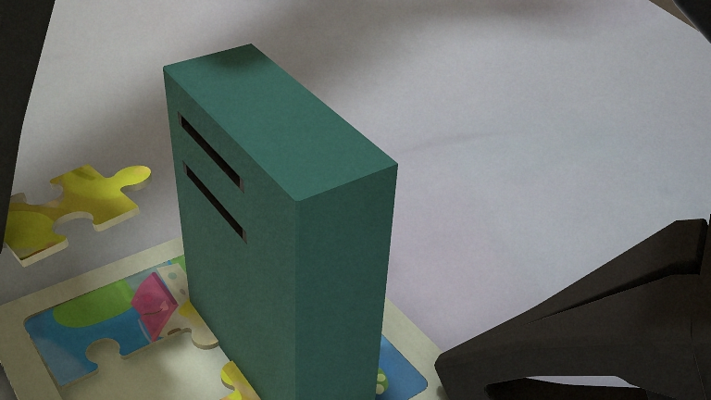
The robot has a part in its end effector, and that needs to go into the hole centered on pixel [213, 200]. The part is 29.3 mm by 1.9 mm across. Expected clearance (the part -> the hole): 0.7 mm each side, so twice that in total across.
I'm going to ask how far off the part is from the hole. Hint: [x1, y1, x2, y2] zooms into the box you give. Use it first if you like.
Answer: [0, 0, 340, 340]
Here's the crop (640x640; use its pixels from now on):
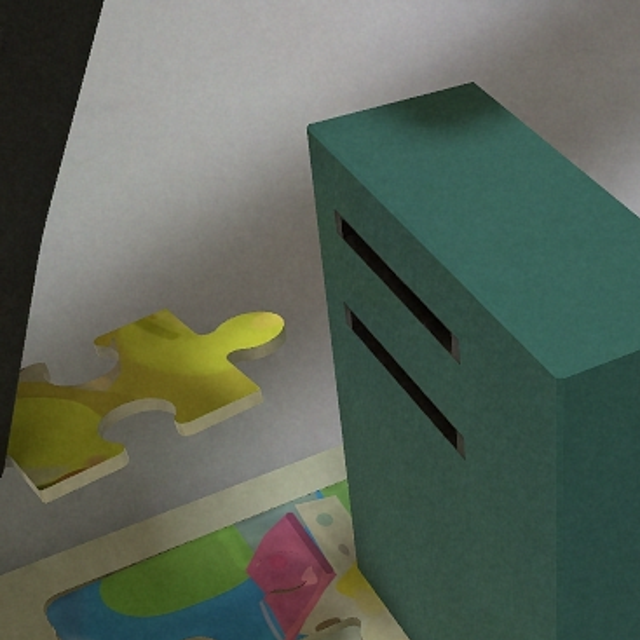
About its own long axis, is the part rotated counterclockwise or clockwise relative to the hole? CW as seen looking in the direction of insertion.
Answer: Counterclockwise
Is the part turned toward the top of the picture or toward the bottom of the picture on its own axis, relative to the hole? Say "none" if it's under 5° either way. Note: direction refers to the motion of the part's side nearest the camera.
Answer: Up
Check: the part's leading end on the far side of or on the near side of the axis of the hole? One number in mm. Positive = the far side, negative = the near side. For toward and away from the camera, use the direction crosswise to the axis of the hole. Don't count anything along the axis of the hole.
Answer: 15
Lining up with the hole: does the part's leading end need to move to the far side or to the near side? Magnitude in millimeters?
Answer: 15 mm to the near side
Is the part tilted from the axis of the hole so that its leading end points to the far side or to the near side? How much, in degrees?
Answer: 2° to the far side
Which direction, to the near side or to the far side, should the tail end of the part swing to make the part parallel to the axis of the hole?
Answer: Far side
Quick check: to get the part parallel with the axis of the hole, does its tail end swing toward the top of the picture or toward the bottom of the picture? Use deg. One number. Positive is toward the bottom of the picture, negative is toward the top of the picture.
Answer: -6
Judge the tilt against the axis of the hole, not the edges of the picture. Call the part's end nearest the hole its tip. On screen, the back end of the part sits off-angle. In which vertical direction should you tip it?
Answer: Up
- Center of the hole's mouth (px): (401, 377)
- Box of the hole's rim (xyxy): [350, 309, 457, 450]
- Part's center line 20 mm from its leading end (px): (146, 382)
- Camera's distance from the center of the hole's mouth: 20.2 cm
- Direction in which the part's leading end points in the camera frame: [0.76, -0.41, 0.50]
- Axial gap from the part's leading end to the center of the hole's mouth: 9 mm
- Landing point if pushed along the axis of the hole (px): (338, 303)
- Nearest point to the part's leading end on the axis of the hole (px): (341, 398)
